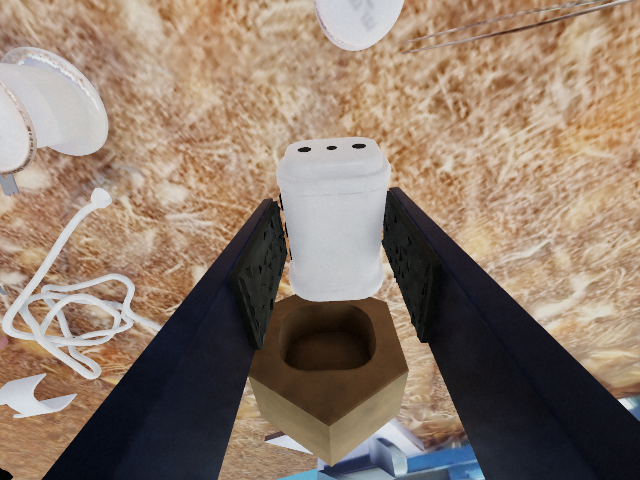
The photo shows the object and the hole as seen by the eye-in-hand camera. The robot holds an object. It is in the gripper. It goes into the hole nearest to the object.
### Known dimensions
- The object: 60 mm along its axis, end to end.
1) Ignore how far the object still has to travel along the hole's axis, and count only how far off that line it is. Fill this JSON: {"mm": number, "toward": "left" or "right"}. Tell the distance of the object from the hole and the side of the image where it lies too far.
{"mm": 5.3, "toward": "right"}
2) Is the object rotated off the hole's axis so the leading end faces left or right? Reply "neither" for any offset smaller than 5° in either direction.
neither
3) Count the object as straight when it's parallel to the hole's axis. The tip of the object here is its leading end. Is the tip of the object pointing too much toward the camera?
No
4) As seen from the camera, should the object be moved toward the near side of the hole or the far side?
near
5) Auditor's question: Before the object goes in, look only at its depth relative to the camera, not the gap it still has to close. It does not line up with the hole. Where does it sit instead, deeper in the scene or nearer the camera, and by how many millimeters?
Deeper in the scene, 13.6 mm
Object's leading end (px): (335, 272)
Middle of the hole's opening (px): (326, 332)
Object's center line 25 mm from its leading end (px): (334, 231)
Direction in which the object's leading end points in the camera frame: [0.06, 0.77, 0.64]
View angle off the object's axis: 43°
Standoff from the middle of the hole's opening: 26.8 mm
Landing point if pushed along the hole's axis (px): (336, 311)
